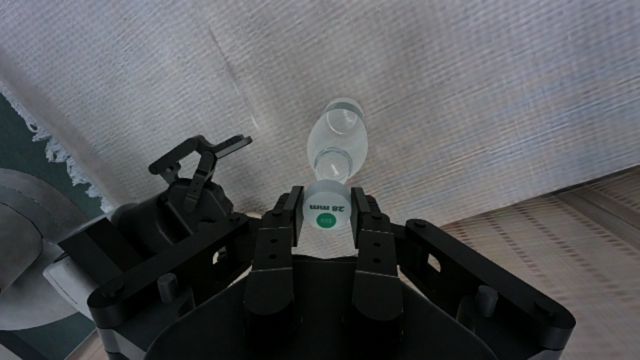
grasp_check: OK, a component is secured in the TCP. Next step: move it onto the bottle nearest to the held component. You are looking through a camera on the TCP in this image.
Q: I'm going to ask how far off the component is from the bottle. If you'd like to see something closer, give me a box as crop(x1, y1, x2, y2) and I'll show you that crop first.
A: crop(270, 130, 370, 230)
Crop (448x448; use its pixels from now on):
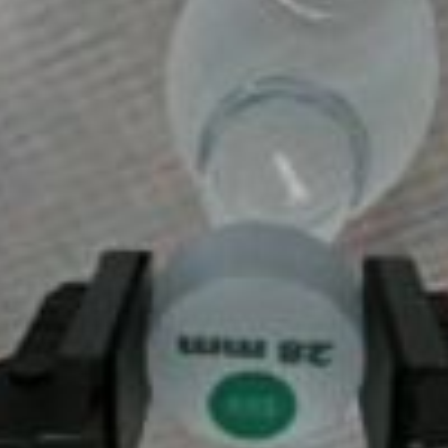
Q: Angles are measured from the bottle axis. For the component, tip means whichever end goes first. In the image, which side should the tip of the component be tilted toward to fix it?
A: Right
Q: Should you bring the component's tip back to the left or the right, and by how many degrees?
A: The right, 5.8°
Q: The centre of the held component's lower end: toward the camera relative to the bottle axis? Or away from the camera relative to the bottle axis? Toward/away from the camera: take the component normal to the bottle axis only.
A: Away
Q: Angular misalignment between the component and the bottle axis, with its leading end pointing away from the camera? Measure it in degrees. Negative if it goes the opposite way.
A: -6.0
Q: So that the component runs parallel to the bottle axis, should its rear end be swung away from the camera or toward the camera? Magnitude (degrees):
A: Toward, 6.0°
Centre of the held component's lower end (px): (256, 310)
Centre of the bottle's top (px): (276, 193)
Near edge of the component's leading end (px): (276, 220)
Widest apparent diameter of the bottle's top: 151 px
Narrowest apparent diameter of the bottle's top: 140 px
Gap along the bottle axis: 34 mm
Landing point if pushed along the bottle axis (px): (275, 219)
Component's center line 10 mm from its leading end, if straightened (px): (249, 344)
